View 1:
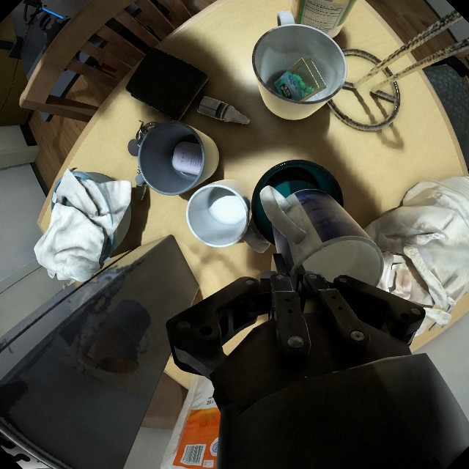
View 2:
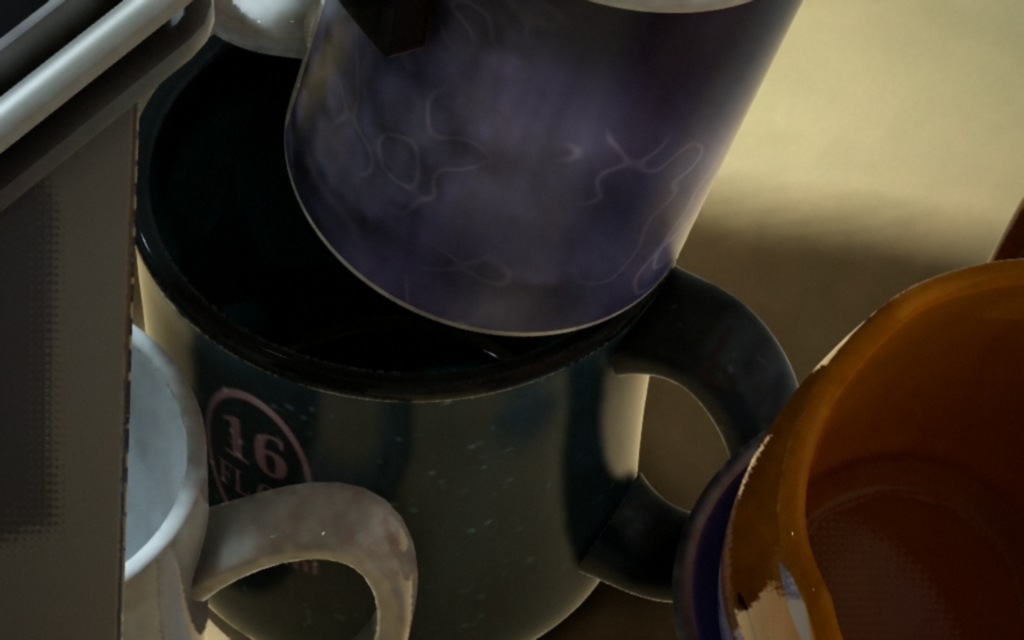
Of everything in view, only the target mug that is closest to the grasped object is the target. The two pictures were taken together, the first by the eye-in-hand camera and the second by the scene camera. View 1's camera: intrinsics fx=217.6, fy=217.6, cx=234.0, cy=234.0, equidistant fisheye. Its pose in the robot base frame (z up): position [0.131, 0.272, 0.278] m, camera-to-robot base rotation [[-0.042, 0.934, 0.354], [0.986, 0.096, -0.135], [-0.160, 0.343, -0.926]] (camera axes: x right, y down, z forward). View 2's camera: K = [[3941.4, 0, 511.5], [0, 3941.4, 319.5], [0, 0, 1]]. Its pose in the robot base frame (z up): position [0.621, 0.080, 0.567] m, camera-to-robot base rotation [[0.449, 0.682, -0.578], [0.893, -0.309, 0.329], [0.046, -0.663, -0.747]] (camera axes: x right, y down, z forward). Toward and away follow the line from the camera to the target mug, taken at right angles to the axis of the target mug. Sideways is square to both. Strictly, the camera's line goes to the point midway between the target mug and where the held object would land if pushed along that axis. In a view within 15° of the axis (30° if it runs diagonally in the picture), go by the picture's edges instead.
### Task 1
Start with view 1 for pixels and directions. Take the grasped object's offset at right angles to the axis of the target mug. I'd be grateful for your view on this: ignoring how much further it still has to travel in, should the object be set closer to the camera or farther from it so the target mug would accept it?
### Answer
closer
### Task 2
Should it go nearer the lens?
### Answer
Yes
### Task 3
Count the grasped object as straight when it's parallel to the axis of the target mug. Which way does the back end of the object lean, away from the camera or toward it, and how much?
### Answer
Away from the camera, 12 degrees.
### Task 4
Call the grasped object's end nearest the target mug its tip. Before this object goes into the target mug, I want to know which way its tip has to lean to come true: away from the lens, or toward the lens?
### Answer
Away from the lens
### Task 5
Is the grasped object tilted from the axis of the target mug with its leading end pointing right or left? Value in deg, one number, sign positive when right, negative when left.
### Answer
-1
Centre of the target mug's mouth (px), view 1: (299, 208)
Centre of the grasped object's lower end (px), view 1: (307, 222)
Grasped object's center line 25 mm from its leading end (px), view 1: (313, 234)
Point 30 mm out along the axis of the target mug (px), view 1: (302, 215)
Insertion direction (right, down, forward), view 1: [0.16, -0.34, 0.93]
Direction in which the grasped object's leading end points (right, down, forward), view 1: [0.03, -0.51, 0.86]
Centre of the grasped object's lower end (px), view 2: (488, 165)
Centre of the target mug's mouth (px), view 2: (410, 174)
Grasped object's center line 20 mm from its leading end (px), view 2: (515, 96)
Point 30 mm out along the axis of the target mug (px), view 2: (415, 56)
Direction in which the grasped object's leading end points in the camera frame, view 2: [-0.24, 0.57, 0.78]
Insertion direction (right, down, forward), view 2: [-0.05, 0.66, 0.75]
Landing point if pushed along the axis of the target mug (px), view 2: (486, 204)
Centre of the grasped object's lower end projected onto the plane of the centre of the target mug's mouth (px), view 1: (305, 220)
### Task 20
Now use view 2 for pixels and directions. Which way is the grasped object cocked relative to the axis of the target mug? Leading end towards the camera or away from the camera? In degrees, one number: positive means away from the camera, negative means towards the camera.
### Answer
+5
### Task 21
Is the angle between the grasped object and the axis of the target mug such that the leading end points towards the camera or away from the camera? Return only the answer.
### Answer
Away
